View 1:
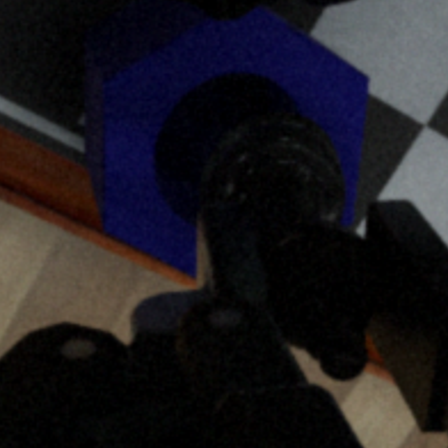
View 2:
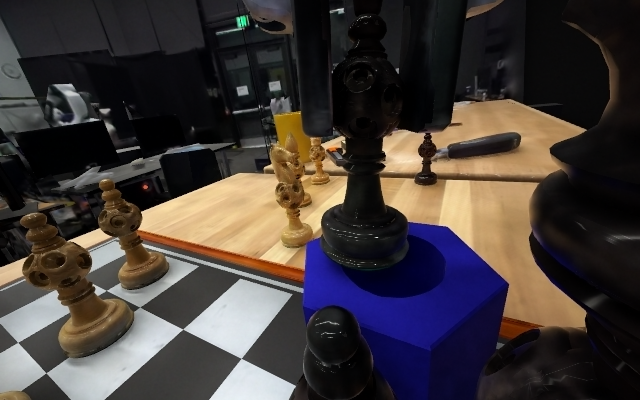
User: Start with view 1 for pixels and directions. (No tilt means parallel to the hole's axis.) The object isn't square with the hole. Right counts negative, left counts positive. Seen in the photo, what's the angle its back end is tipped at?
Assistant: 5°
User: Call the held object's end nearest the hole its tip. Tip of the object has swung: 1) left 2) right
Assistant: 2
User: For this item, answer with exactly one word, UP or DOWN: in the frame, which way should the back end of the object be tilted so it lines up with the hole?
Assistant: UP
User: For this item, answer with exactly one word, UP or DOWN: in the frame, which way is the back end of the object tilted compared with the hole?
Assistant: DOWN
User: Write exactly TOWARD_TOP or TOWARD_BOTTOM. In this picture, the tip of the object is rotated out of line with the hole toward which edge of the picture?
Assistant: TOWARD_TOP
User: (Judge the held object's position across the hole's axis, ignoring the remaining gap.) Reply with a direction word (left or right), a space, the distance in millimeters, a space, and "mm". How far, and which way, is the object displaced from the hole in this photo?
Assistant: right 7.3 mm
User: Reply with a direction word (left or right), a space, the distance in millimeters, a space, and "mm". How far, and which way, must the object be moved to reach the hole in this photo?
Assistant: left 7.3 mm
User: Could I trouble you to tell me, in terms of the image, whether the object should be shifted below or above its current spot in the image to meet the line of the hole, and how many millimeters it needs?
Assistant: Above, 5.3 mm
